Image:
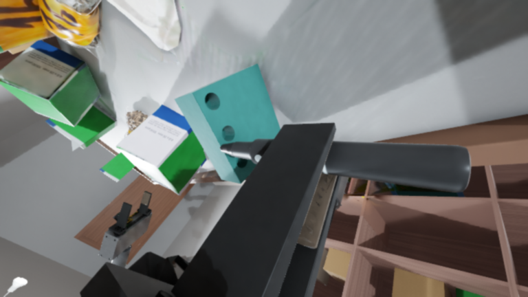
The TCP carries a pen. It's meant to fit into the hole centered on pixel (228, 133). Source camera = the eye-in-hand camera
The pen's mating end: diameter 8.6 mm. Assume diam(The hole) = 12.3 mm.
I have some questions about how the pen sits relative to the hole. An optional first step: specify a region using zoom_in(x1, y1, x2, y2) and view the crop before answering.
zoom_in(150, 90, 250, 190)
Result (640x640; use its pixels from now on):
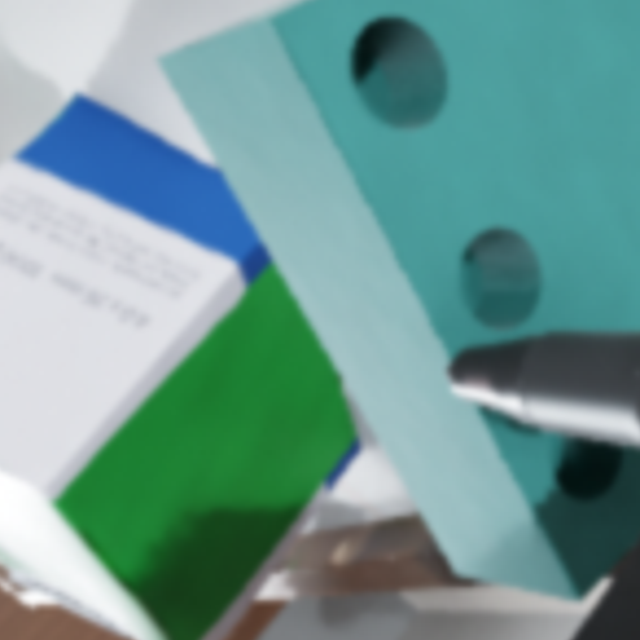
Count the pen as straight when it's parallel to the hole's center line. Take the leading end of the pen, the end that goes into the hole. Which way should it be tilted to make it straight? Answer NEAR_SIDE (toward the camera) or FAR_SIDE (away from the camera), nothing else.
FAR_SIDE
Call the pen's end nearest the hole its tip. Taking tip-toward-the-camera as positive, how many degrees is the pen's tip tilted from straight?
4 degrees
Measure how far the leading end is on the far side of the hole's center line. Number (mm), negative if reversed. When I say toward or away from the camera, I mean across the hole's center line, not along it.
-8.0
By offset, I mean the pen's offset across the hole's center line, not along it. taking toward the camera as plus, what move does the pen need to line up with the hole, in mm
-8.0 mm
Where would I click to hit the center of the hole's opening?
(502, 278)
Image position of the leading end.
(450, 371)
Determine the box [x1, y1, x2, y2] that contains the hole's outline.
[459, 227, 541, 330]
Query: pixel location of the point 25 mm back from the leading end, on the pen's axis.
(607, 385)
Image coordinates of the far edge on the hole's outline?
(541, 279)
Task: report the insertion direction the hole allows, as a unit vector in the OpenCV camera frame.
[-0.75, -0.02, 0.66]
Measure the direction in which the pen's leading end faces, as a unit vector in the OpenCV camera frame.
[-0.79, -0.06, 0.61]
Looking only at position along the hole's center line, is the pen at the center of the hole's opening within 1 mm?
yes
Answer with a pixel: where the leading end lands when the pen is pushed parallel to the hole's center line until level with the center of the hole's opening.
(448, 371)
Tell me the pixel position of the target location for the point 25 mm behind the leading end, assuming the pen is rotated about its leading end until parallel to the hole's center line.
(596, 377)
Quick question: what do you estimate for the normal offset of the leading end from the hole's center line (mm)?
13.5 mm
